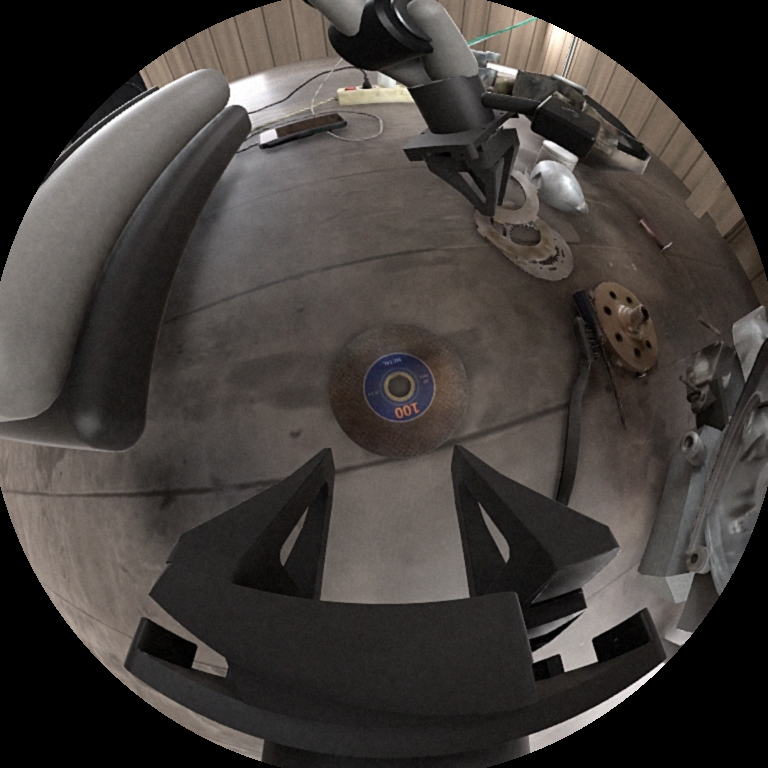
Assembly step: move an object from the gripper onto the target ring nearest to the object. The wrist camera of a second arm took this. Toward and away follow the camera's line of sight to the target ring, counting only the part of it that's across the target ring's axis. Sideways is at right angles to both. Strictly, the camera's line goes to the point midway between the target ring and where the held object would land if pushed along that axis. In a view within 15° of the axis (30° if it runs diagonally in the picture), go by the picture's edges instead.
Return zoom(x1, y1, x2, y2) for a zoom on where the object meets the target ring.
zoom(400, 110, 610, 320)
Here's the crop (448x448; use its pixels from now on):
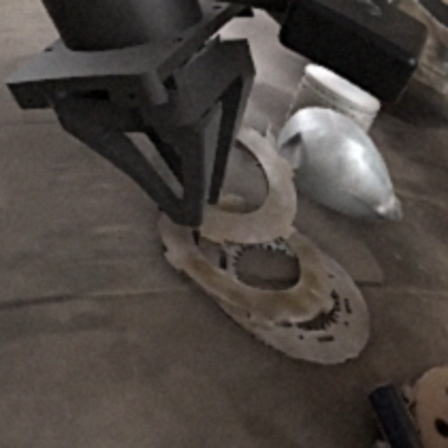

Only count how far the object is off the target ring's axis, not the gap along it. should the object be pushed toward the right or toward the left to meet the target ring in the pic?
toward the right

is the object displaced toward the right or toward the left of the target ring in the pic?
toward the left

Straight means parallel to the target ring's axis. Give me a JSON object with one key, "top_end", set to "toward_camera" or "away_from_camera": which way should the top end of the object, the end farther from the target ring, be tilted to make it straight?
{"top_end": "away_from_camera"}

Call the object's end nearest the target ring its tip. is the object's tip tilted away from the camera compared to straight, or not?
yes

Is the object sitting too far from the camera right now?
Yes

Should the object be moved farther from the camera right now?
No

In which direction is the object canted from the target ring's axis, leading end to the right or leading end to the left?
left

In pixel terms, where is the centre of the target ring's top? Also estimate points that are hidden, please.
(248, 249)

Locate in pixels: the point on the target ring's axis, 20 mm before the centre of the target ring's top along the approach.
(262, 221)

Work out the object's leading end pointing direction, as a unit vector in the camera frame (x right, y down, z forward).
[-0.05, -0.05, 1.00]

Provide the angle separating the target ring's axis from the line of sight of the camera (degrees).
56 deg

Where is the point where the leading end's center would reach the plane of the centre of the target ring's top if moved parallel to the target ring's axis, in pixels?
(205, 199)
